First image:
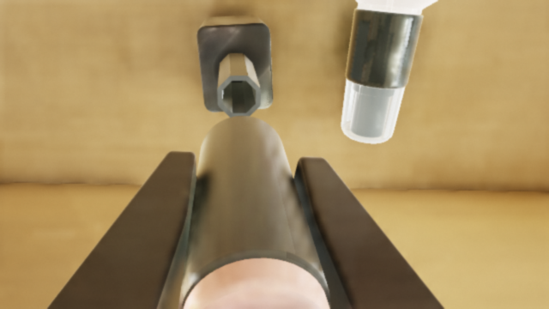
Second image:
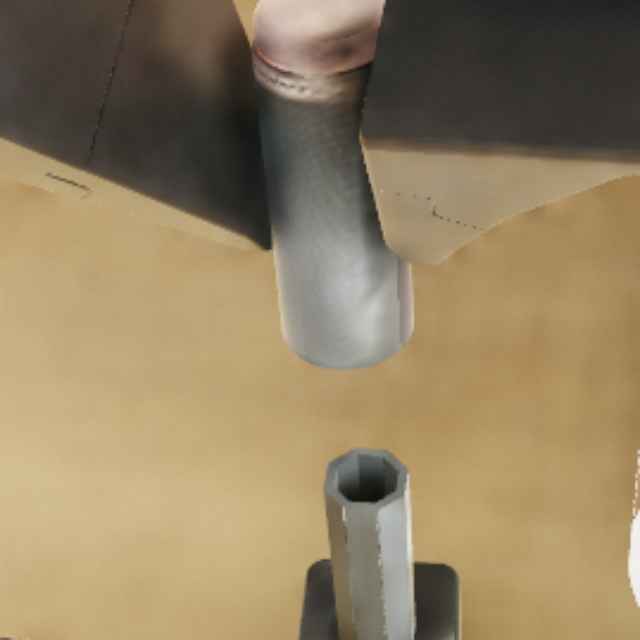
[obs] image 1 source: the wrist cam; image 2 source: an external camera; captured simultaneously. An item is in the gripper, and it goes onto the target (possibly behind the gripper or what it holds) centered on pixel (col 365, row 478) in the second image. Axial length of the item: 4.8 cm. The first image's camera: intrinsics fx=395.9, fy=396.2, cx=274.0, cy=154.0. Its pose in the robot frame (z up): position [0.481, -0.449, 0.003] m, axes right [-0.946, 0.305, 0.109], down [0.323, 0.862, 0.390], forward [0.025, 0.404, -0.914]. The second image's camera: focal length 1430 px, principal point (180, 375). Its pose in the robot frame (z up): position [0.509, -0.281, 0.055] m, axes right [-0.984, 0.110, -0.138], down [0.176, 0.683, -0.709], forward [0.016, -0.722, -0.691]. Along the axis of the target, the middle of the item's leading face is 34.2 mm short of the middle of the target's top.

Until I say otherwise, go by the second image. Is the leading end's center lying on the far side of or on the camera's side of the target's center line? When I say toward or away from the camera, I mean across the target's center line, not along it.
camera's side
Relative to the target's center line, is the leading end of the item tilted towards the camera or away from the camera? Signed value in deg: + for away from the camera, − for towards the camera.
0
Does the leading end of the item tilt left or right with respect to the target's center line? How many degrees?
0°
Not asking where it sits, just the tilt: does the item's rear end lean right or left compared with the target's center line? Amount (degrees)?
0°
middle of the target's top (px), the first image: (239, 97)
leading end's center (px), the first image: (242, 155)
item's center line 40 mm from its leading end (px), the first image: (254, 295)
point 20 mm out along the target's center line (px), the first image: (241, 119)
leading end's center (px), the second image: (347, 324)
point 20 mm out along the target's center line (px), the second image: (358, 383)
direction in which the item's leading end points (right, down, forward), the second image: [0.14, 0.71, 0.69]
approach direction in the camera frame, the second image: [0.14, 0.71, 0.69]
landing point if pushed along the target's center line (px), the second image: (361, 494)
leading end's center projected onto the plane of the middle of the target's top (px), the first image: (238, 108)
